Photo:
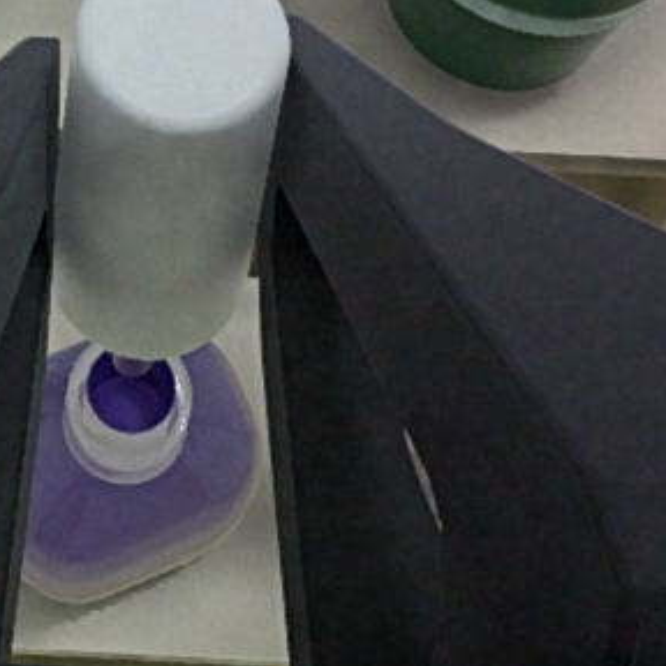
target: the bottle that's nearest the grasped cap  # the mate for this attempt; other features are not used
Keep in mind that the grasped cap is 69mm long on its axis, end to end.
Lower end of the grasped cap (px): (131, 361)
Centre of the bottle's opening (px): (131, 386)
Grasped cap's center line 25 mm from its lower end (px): (145, 273)
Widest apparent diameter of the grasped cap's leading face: 40 px
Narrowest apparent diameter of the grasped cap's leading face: 38 px
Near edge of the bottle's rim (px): (122, 431)
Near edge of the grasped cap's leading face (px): (127, 381)
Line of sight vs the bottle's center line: 16°
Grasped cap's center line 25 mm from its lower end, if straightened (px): (147, 280)
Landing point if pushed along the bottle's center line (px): (130, 369)
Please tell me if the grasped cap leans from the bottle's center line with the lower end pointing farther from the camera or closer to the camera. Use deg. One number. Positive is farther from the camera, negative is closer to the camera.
-1
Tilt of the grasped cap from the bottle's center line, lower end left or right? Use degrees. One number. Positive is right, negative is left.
1
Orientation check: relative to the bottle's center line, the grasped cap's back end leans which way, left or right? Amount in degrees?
1° left
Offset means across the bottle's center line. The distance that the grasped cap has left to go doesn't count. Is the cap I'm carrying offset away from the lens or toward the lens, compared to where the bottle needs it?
It's offset away from the lens.
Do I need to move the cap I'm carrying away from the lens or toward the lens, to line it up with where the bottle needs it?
I need to move it toward the lens.
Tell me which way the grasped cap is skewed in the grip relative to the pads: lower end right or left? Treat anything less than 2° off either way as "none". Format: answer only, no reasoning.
none
